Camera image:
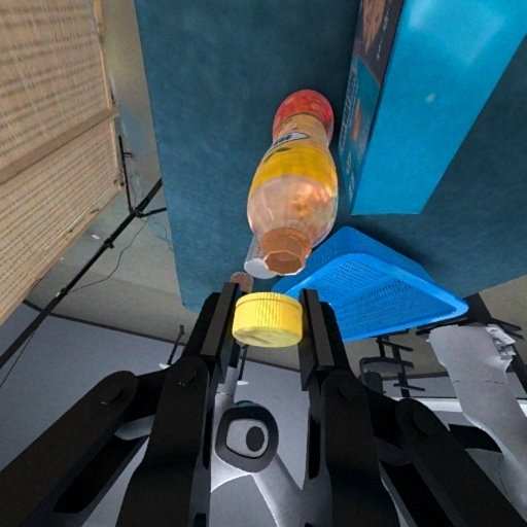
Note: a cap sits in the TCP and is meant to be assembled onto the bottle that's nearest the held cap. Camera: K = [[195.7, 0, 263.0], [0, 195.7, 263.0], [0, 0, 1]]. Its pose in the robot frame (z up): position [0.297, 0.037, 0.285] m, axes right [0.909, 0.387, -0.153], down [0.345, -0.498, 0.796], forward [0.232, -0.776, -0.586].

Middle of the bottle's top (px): (283, 263)
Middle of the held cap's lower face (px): (268, 307)
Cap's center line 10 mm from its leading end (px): (267, 329)
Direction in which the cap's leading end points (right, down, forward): [0.07, -0.80, 0.59]
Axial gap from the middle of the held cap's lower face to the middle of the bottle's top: 30.8 mm
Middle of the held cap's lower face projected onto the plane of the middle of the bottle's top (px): (276, 256)
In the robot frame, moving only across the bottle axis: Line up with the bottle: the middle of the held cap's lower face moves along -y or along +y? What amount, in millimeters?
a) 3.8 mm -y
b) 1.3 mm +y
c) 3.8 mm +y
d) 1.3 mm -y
a
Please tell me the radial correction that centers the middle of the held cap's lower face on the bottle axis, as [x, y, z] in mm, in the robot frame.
[6.4, -3.8, 0.0]
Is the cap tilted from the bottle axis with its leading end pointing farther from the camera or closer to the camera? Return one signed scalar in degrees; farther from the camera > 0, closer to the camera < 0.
0
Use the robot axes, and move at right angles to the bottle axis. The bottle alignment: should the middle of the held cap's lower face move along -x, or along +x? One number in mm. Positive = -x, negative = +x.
-6.4
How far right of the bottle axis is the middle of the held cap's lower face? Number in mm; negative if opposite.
-4.5
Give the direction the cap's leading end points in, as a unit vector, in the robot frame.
[-0.08, -0.04, -1.00]
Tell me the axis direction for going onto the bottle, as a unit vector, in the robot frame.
[0.00, 0.00, -1.00]
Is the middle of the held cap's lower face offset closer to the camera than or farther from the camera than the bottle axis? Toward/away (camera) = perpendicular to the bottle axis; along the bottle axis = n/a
Closer
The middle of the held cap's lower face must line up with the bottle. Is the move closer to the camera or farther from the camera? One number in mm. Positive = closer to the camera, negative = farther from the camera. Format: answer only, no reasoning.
-6.0
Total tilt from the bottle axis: 5°
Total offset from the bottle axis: 7.5 mm
